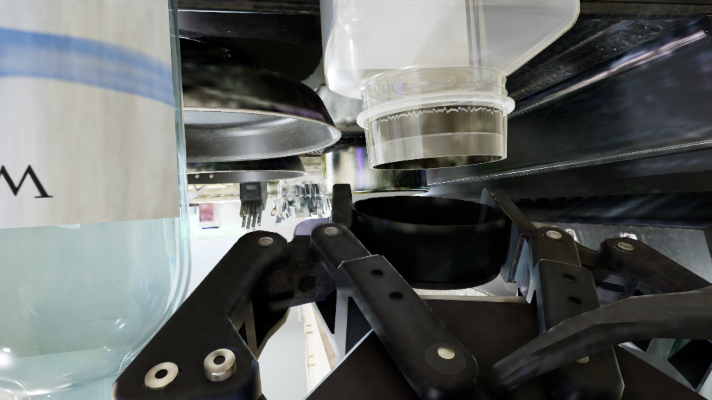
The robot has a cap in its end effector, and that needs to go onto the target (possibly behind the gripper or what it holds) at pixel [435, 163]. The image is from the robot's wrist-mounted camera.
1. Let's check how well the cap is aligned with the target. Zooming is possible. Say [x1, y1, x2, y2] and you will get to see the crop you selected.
[270, 110, 560, 400]
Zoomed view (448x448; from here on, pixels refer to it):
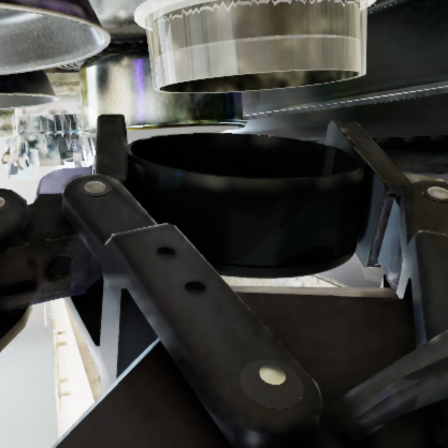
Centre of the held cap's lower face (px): (240, 151)
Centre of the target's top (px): (256, 82)
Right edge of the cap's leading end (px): (362, 159)
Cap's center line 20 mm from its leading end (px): (235, 233)
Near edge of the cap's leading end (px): (237, 178)
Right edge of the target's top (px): (365, 74)
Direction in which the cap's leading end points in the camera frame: [0.03, -0.98, -0.18]
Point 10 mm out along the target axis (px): (259, 125)
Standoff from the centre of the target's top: 16.0 mm

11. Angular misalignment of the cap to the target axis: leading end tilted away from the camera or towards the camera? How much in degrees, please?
Towards, 10°

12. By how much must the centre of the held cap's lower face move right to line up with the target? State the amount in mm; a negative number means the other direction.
4.7

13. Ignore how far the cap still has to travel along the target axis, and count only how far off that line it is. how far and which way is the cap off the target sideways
4.7 mm left

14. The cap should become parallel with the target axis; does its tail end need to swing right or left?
Right

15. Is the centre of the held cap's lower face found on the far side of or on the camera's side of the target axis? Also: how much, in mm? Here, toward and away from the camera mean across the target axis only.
Can't tell exactly from this view: probably between 7.0 mm to the camera's side and 5.0 mm to the far side. A closer look or another angle would help.
